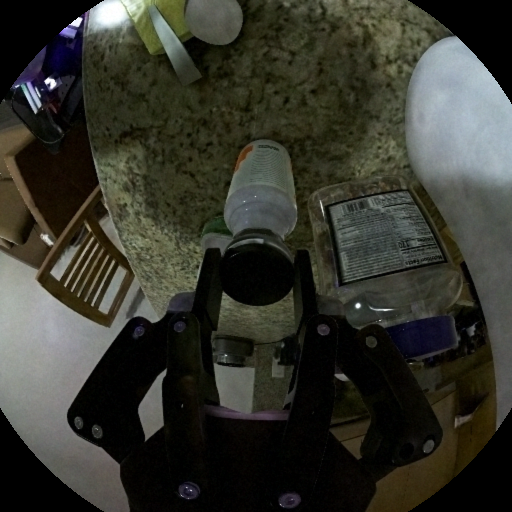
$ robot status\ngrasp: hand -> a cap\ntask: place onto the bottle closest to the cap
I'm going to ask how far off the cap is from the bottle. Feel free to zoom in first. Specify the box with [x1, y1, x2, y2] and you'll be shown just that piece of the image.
[180, 200, 290, 310]
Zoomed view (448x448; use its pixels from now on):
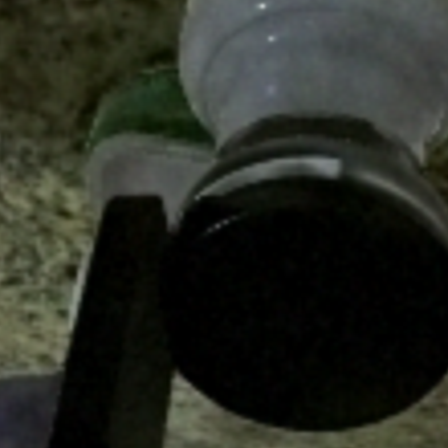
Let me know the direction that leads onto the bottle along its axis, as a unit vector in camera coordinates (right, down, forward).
[0.07, -0.82, 0.57]
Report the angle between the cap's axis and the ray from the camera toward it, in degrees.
36.8°
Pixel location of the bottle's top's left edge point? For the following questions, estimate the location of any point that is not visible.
(210, 176)
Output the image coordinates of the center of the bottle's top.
(318, 184)
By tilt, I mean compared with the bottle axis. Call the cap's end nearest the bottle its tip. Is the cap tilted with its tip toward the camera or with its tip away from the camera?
It's tilted 20.5° with its tip away from the camera.
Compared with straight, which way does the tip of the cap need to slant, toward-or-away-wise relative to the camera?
Toward the camera
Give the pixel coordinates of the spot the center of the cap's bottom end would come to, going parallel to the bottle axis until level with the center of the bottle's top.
(320, 183)
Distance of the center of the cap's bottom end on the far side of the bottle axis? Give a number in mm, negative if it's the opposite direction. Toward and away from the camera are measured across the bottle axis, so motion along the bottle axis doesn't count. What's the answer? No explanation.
0
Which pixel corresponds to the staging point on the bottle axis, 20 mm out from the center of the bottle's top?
(308, 301)
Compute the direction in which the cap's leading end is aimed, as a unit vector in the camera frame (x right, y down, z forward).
[0.06, -0.56, 0.82]
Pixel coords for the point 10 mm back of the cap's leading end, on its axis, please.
(309, 309)
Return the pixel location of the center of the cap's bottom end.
(314, 262)
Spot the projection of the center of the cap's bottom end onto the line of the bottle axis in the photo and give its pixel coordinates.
(311, 264)
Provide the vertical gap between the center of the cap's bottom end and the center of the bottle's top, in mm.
14 mm
